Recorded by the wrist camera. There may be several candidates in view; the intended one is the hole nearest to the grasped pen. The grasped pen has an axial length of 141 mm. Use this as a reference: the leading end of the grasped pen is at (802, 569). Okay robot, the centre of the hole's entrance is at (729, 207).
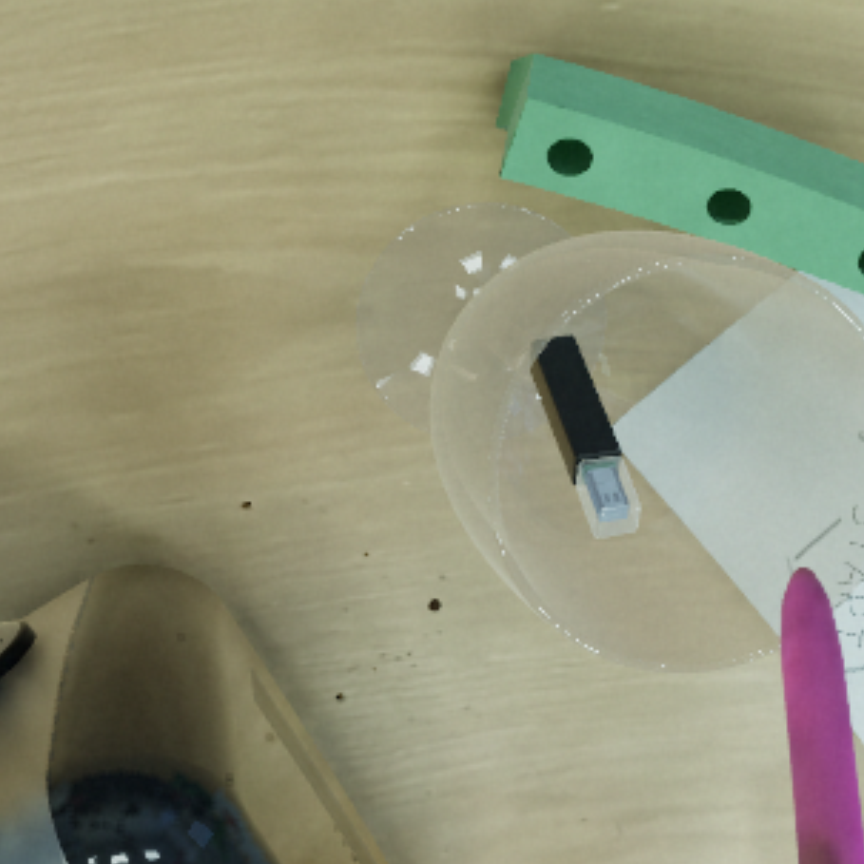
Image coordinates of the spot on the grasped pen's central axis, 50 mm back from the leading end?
(831, 835)
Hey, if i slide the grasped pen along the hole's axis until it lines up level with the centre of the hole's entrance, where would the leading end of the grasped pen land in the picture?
(726, 200)
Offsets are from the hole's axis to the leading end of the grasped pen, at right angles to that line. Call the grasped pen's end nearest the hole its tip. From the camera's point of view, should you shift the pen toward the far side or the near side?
The far side
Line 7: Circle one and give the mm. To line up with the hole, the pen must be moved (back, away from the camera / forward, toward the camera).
Back, away from the camera, 2.2 mm
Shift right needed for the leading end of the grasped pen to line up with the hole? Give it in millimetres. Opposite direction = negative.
0.3
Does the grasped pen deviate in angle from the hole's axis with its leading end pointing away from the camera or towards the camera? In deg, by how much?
Towards, 13.1°
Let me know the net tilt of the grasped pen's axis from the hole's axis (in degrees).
13.4°
